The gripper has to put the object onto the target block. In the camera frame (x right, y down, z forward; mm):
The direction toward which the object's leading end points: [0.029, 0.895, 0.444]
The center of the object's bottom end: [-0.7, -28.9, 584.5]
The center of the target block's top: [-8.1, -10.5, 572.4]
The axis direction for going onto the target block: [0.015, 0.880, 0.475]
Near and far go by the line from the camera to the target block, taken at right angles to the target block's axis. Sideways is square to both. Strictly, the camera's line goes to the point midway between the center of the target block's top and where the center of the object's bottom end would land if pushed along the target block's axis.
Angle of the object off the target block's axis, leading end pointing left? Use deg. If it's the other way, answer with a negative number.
-1

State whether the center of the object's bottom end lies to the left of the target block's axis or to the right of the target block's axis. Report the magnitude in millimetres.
Right, 7.8 mm

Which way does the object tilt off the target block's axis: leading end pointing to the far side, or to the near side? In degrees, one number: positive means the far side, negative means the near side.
-2

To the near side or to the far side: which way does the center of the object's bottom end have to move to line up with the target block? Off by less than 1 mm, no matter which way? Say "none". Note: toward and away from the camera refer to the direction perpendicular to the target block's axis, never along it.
Near side
